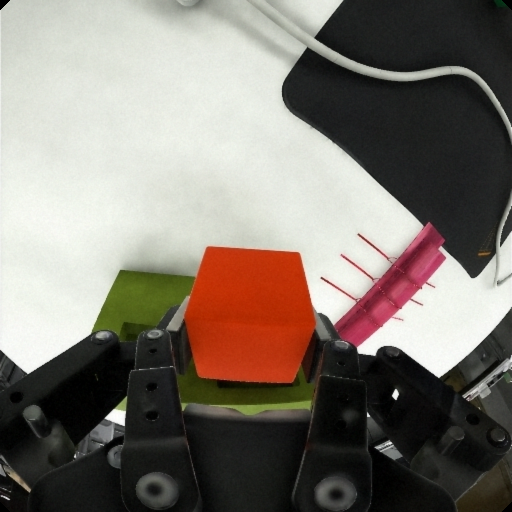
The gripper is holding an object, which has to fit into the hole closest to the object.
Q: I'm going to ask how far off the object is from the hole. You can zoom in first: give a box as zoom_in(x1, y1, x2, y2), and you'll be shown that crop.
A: zoom_in(150, 260, 350, 460)
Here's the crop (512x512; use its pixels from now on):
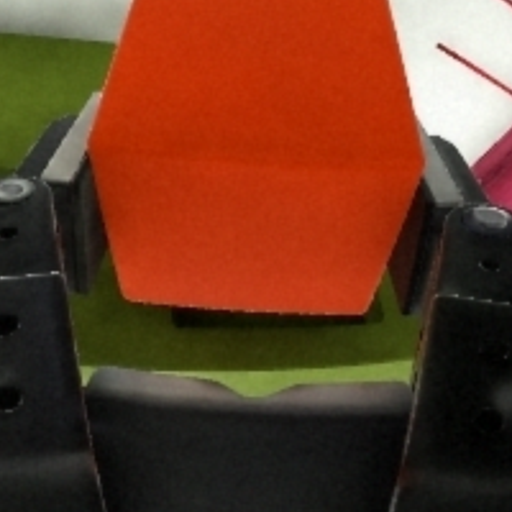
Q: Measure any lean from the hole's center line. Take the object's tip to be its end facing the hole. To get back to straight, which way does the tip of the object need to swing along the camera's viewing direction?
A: Toward the camera
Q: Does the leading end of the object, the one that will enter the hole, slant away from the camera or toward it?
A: away
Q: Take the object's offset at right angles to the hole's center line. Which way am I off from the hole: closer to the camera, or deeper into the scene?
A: Closer to the camera.
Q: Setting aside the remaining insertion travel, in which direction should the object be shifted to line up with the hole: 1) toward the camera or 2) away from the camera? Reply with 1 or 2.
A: 2
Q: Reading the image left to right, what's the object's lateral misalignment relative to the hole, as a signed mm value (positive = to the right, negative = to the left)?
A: -6.6 mm
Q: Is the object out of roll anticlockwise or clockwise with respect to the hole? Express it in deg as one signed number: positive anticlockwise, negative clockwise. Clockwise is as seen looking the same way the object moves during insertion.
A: -7
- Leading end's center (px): (249, 216)
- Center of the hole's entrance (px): (271, 239)
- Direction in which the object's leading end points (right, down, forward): [-0.07, 0.83, 0.56]
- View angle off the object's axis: 35 deg
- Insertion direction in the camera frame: [-0.17, 0.82, 0.54]
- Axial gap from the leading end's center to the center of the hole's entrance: 19.4 mm
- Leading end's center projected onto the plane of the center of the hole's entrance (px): (237, 260)
